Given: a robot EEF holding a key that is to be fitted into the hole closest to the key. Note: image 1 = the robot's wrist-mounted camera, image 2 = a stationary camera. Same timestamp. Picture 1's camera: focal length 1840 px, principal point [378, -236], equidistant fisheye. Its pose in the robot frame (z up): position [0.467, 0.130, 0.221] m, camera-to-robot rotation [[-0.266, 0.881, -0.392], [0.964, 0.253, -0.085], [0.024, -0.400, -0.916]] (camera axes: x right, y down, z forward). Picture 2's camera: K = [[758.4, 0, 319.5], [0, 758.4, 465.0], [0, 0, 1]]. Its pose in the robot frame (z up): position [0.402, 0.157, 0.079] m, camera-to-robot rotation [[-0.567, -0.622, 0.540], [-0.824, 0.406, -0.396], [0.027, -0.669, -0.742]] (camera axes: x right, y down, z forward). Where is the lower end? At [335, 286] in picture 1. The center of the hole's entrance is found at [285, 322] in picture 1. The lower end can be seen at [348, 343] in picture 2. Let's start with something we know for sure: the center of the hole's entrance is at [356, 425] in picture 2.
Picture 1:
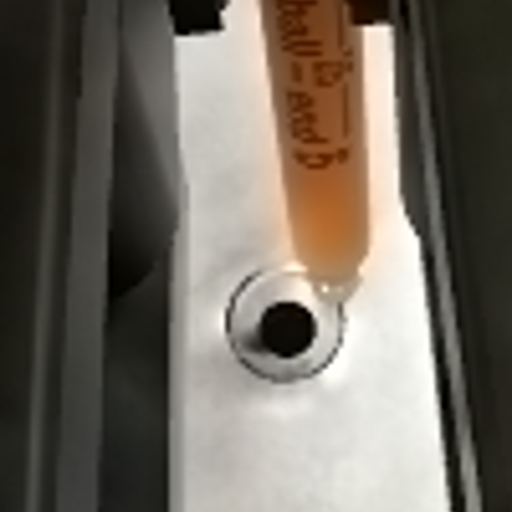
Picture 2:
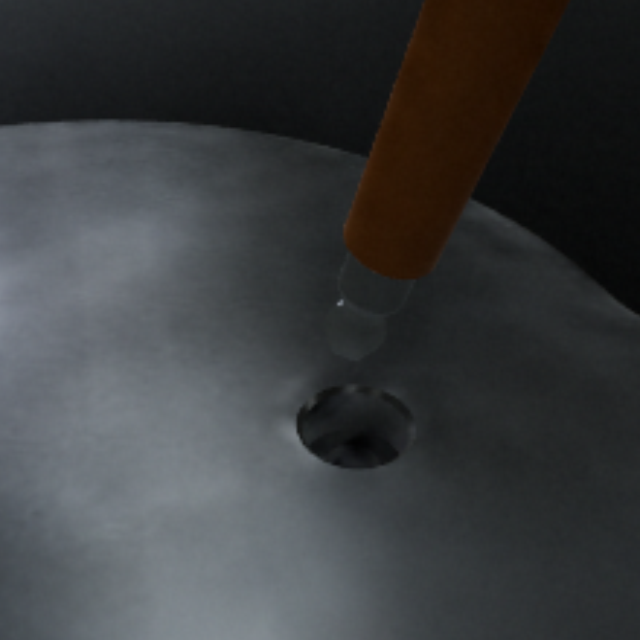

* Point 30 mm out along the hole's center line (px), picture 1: [277, 288]
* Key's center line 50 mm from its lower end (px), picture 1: [311, 33]
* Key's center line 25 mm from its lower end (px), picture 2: [461, 79]
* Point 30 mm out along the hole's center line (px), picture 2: [379, 160]
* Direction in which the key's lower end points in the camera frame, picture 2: [-0.26, 0.54, 0.81]
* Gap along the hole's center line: 15.7 mm
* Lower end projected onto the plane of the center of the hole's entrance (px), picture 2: [340, 461]
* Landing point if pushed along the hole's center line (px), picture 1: [335, 304]

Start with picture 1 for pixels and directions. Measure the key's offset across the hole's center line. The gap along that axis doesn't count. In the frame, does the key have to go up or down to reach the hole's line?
It has to go down in the frame.

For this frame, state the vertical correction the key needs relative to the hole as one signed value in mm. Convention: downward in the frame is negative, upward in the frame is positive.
-2.1 mm

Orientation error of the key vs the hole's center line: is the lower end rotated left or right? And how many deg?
Right, 2°

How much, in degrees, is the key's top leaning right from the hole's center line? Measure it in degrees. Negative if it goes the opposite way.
-2

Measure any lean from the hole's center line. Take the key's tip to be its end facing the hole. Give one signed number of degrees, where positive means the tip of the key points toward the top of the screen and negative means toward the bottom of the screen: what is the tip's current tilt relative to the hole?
-15

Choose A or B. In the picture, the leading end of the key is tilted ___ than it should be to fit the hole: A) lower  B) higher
A

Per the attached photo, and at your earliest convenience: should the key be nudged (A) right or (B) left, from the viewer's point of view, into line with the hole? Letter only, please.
B

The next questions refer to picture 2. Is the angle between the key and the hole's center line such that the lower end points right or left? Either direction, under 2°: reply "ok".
Left

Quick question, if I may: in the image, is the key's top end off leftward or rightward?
It is off 14° rightward.
